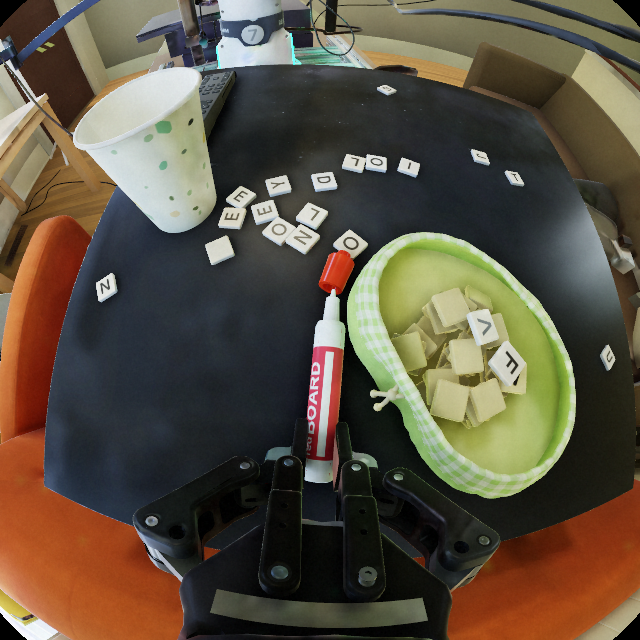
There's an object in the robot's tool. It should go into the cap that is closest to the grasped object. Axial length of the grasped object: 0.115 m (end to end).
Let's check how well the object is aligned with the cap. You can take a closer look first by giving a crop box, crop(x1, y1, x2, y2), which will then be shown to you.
crop(290, 240, 390, 340)
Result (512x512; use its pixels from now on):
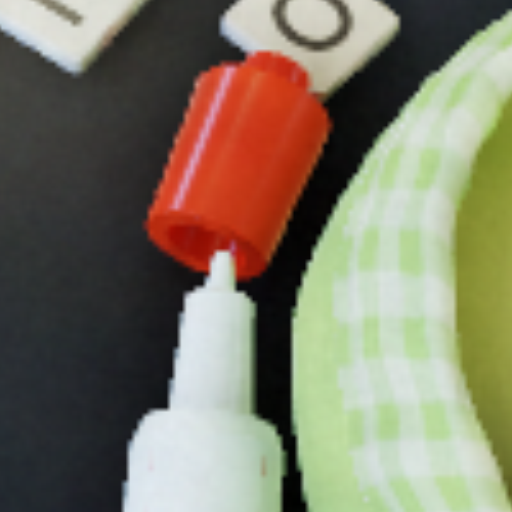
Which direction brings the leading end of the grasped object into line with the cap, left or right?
Left
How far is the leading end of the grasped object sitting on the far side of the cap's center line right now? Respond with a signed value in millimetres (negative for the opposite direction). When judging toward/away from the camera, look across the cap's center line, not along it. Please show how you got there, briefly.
Leading end at (223, 253), cap at (205, 246)
Gap along the axis ≈ 3.0 mm
Pushed straight in, it lands at (231, 233)
Its miss has a component of 22.3 px towards the camera
Scale that way ≈ 3.33 px/mm
Offset = 22.3 / 3.33 = 6.7 mm
Answer: -6.7
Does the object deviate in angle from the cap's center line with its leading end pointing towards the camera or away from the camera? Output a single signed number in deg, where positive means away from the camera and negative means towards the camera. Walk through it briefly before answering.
If it were straight, the object would be seen about 66° from end-on
It's seen about 67° from end-on
Its back end leans 67 - 66 = 1° away from the camera, so its leading end points towards the camera
Answer: -1
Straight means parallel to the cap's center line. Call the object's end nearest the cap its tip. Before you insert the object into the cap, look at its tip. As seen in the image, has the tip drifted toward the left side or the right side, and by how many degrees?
The left side, 16 degrees
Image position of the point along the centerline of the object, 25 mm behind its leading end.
(207, 450)
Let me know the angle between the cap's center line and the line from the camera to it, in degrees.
66°
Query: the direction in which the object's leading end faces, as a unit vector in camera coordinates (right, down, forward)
[0.09, -0.95, 0.29]
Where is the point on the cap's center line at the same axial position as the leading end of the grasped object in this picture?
(197, 266)
